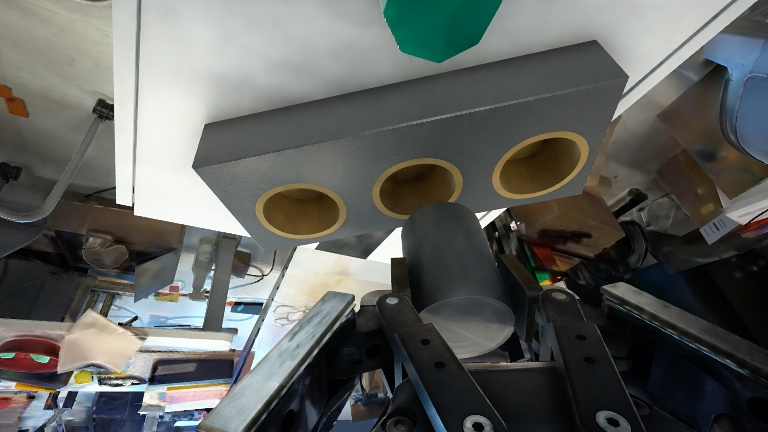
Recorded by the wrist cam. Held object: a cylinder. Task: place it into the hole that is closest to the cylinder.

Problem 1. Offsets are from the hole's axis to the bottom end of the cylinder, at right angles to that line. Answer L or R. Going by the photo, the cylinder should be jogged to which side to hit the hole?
L
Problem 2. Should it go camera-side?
Yes.
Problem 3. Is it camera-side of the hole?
No.
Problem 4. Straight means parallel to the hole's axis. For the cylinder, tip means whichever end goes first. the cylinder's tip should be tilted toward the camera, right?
yes
